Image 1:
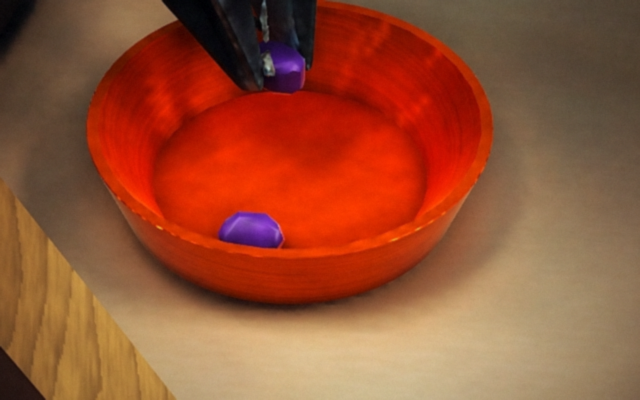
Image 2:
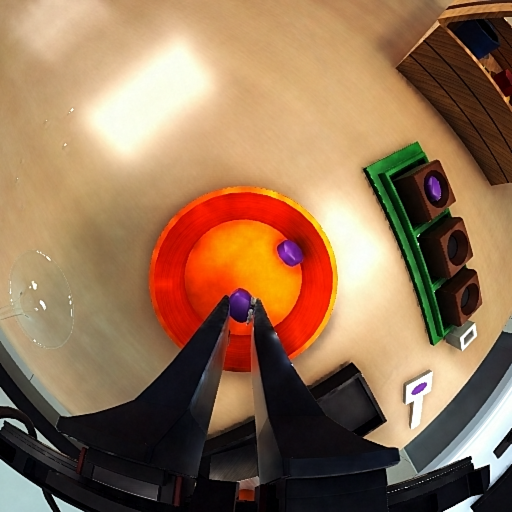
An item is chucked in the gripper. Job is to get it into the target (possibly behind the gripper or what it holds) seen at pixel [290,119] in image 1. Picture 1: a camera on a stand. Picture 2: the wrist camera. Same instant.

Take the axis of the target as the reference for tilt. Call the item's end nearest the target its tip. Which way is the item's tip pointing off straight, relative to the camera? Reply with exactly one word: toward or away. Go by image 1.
toward

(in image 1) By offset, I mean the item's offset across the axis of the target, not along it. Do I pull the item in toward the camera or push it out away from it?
Pull it in toward the camera, 5.8 mm.

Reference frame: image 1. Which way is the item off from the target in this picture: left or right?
left

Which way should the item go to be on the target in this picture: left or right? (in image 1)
right

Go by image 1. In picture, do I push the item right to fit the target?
Yes

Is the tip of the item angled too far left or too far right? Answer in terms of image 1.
Too far left

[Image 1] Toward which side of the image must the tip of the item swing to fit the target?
Right

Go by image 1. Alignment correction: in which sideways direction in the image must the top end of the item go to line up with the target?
Left
